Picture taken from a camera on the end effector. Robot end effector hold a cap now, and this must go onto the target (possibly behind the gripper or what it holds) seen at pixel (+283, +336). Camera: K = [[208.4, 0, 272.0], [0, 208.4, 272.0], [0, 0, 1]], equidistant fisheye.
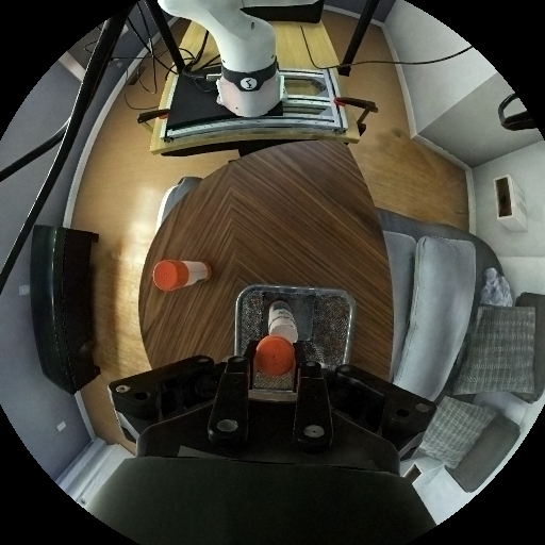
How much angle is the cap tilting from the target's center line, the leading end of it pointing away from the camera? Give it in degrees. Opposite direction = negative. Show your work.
Leading end at (274, 352)
20 mm back along its center line: (275, 356)
If it were straight, that would be at (275, 364)
The difference has a component of 7.4 px toward the camera
At about 1.3 px/mm, that's 7.4 / 1.3 = 5.7 mm
Its tail end leans asin(5.7 / 20) = 17° that way, so its leading end points away from the camera
Answer: 17

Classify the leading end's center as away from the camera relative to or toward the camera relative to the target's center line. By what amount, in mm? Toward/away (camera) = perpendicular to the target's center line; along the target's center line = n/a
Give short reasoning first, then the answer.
Leading end at (274, 352), target at (283, 336)
Gap along the axis ≈ 20.0 mm
Pushed straight on, it lands at (274, 342)
Its miss has a component of 5.0 px away from the camera
Scale that way ≈ 1.08 px/mm
Offset = 5.0 / 1.08 = 4.6 mm
Answer: 4.6 mm away
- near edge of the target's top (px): (282, 323)
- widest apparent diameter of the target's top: 28 px
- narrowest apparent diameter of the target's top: 26 px
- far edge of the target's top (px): (285, 349)
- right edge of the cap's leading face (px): (292, 350)
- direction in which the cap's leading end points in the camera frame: [0.00, 0.25, 0.97]
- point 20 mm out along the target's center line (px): (285, 345)
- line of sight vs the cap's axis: 8 deg
